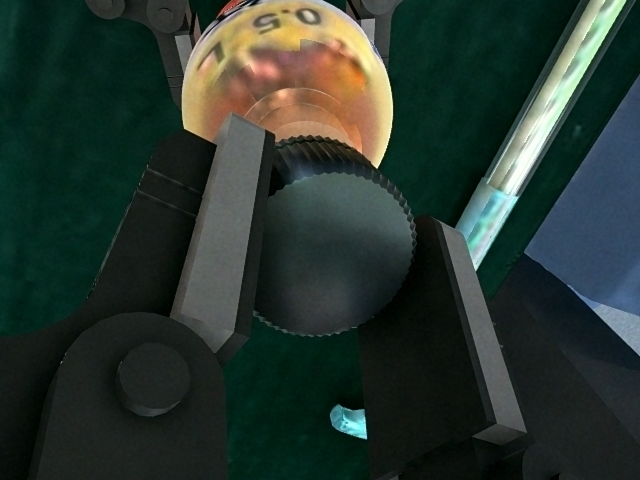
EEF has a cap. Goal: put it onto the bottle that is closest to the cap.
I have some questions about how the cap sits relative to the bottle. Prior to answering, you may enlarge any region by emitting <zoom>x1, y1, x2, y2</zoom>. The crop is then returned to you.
<zoom>160, 50, 470, 360</zoom>
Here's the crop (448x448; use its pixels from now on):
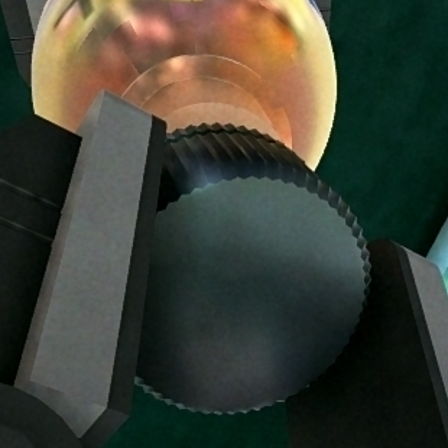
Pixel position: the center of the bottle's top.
x=211, y=187
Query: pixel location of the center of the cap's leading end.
x=211, y=243
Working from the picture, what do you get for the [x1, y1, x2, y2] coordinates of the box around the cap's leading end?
[88, 122, 326, 349]
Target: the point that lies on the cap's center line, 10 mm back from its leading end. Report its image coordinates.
x=228, y=275
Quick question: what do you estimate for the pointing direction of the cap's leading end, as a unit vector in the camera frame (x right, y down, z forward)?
[-0.22, -0.40, 0.89]
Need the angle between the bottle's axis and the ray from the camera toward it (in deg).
22
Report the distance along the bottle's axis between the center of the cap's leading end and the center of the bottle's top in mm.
17.8 mm
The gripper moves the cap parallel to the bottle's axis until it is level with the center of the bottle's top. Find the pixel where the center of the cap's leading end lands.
x=198, y=190
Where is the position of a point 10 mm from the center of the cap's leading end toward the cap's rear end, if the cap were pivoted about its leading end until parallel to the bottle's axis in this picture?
x=220, y=282
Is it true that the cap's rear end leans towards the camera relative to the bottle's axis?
Yes
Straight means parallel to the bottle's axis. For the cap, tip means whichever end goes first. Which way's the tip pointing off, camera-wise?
Away from the camera.
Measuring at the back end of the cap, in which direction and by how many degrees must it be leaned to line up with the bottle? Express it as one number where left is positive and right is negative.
+6°
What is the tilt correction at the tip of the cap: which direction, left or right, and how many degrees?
Right, 6°
